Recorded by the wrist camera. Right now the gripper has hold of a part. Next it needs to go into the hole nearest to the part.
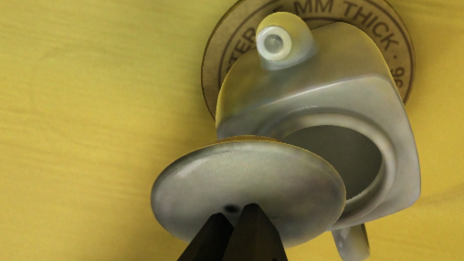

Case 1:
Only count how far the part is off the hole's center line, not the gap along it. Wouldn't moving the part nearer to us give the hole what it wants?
No
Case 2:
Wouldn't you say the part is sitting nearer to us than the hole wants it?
Yes
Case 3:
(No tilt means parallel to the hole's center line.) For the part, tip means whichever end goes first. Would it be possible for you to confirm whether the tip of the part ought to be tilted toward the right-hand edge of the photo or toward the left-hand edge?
It ought to be tilted toward the right-hand edge.
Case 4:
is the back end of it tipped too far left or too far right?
right
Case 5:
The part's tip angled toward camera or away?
toward
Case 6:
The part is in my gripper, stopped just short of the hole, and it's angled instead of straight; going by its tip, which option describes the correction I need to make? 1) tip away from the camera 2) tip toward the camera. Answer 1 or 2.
1
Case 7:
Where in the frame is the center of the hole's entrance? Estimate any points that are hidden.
[322, 177]
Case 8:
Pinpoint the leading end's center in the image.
[245, 173]
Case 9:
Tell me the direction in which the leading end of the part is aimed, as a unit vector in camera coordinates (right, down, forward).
[0.01, -0.73, 0.68]
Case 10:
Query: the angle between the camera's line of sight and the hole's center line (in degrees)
41°
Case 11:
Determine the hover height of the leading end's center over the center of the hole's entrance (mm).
11.7 mm
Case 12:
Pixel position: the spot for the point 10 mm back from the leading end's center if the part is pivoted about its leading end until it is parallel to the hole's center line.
[244, 196]
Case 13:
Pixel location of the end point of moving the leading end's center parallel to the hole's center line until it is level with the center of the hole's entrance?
[246, 149]
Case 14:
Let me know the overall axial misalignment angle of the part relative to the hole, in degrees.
14°
